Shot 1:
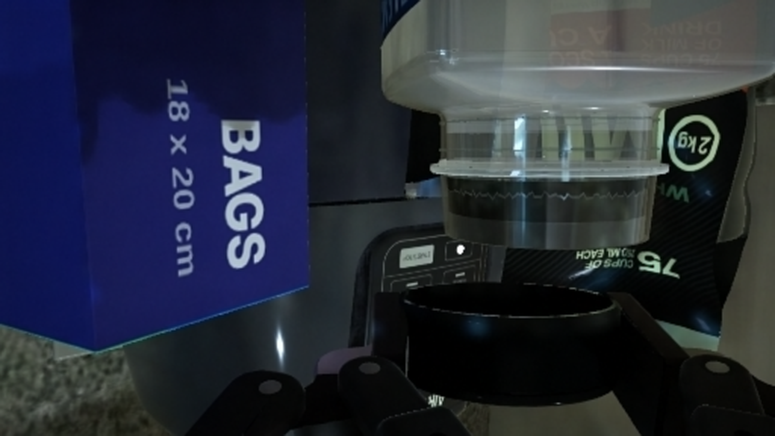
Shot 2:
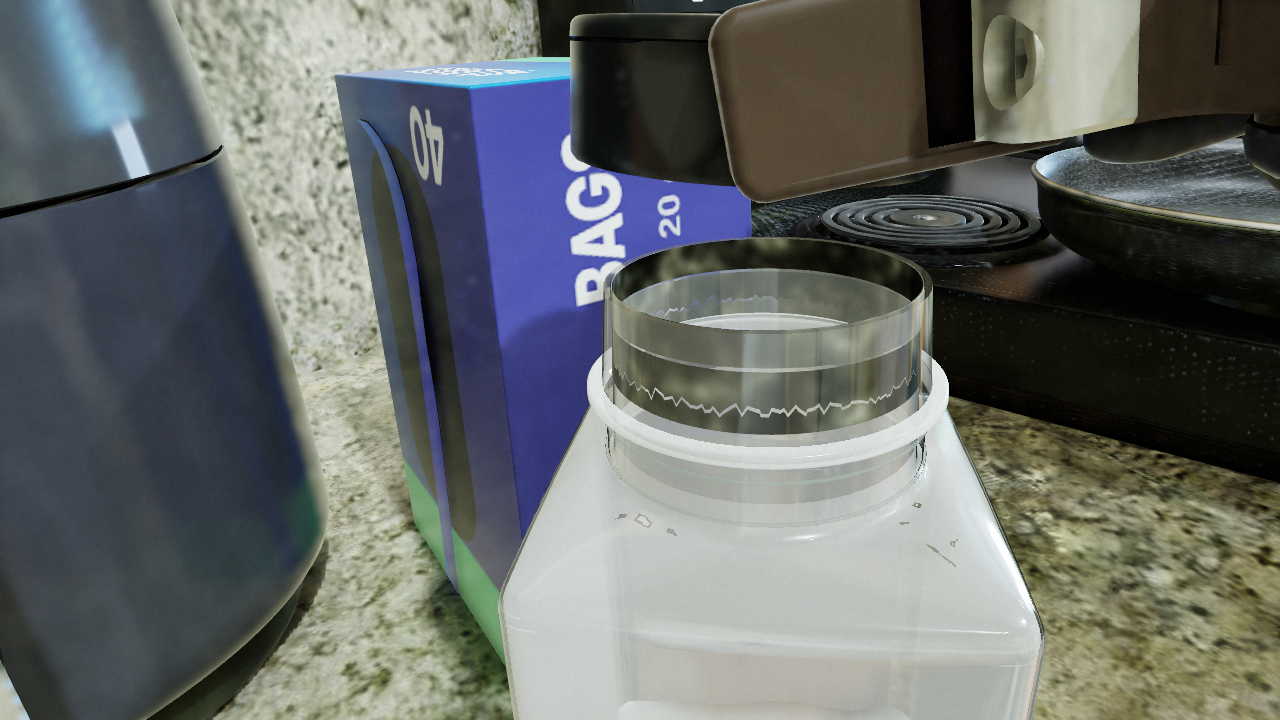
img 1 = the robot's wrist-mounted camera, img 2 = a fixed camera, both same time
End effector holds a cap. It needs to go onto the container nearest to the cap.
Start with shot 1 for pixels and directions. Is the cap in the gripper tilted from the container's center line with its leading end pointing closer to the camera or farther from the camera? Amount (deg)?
farther, 5 degrees

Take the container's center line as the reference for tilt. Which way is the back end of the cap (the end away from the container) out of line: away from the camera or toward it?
Toward it

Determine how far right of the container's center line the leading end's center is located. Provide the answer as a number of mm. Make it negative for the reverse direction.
-9.1

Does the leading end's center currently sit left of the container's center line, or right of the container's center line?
left

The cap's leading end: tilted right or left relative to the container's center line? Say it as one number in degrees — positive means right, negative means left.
0
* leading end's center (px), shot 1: x=504, y=296
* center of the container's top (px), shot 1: x=543, y=233
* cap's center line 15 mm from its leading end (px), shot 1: x=504, y=355
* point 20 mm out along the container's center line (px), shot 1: x=541, y=312
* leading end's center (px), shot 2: x=748, y=158
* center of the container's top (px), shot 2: x=763, y=276
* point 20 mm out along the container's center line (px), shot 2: x=764, y=140
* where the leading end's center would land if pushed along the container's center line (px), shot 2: x=748, y=260
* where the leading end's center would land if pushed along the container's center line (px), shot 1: x=505, y=232
